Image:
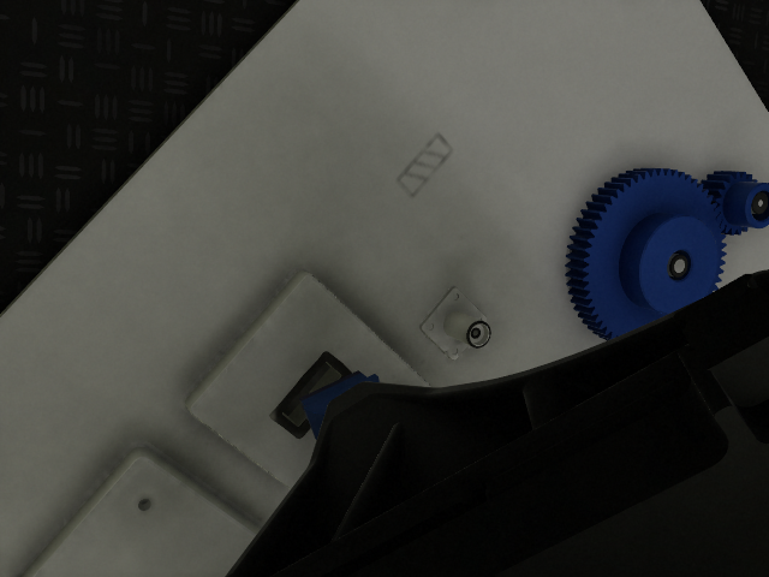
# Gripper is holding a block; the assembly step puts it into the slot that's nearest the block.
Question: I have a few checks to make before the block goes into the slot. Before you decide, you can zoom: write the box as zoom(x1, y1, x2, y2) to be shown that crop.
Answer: zoom(240, 290, 400, 450)
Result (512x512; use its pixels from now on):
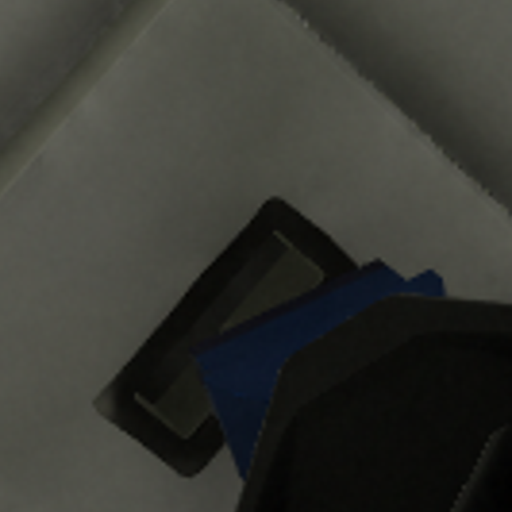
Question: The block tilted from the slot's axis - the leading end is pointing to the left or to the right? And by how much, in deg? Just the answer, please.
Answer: 0.0°
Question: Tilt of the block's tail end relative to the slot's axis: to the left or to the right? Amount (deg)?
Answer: 0.0°
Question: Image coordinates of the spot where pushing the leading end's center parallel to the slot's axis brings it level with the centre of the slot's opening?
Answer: [259, 304]
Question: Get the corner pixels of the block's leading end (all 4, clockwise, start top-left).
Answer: [187, 348], [378, 257], [400, 322], [211, 414]
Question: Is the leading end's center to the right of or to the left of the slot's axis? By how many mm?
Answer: Right, 2.6 mm
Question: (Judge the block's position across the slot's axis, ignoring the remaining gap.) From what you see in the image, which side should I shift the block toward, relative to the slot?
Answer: The left
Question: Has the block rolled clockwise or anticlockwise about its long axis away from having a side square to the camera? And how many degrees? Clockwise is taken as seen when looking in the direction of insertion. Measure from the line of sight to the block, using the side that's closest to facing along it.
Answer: Clockwise, 25.1°
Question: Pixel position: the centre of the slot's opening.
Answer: [232, 336]
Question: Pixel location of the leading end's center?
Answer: [296, 335]
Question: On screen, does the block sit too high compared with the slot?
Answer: Yes
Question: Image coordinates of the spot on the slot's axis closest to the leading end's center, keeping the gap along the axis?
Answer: [267, 368]
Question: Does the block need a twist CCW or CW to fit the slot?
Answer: It needs a 26.7° twist CCW.
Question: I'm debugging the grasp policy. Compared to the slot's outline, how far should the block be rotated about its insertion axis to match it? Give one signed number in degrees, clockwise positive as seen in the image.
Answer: -26.7°
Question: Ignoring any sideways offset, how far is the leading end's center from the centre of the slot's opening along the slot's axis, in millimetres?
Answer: 9.4 mm
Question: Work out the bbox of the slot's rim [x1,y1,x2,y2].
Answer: [130, 228, 331, 445]
